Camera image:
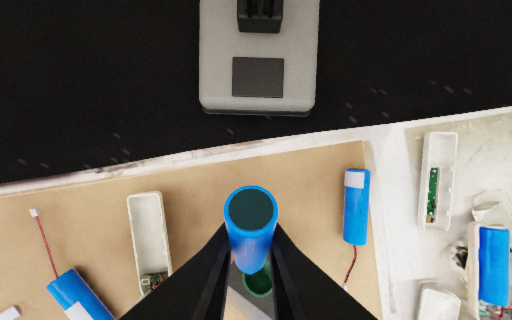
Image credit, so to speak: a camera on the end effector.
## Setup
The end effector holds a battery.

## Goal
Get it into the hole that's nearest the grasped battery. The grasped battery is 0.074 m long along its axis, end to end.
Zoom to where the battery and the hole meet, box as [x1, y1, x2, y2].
[150, 130, 330, 310]
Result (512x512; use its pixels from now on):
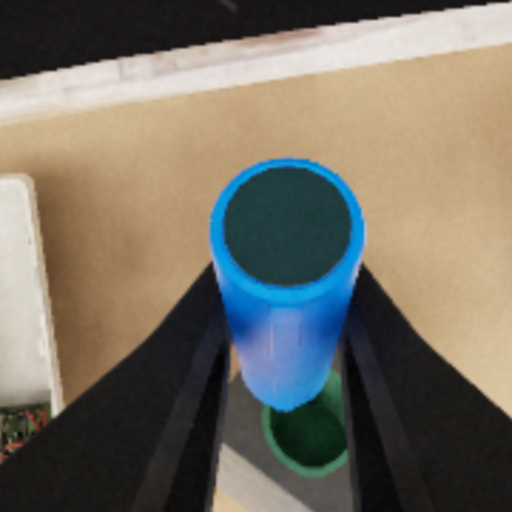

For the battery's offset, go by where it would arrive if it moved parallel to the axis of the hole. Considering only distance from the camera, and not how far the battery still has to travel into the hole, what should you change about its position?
Move it closer to the camera

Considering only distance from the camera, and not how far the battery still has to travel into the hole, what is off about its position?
It is too far from the camera

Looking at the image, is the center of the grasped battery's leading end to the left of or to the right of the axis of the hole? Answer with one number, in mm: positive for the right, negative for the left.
-7.7

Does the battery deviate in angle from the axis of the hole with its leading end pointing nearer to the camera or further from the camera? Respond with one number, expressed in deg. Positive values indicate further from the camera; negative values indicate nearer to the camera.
13.3

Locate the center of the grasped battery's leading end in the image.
(285, 358)

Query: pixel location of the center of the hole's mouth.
(312, 416)

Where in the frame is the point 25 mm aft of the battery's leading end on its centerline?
(285, 328)

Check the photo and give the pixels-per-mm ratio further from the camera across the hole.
4.0

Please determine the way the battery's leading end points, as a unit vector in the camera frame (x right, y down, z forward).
[-0.03, 0.64, 0.76]

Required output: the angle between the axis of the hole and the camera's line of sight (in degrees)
21.7

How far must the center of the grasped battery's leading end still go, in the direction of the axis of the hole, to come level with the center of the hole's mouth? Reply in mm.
26.7 mm

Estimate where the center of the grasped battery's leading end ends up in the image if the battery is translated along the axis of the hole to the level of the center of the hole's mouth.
(284, 407)
